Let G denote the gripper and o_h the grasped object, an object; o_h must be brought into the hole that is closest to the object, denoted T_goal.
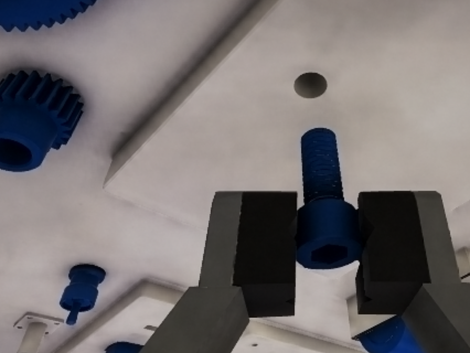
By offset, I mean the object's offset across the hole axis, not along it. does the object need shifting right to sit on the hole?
no
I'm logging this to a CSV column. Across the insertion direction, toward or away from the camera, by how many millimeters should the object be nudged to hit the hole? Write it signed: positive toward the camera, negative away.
-3.2
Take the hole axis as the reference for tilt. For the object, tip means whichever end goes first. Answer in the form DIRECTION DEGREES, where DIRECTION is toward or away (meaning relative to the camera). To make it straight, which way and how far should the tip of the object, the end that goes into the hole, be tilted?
away 3.2
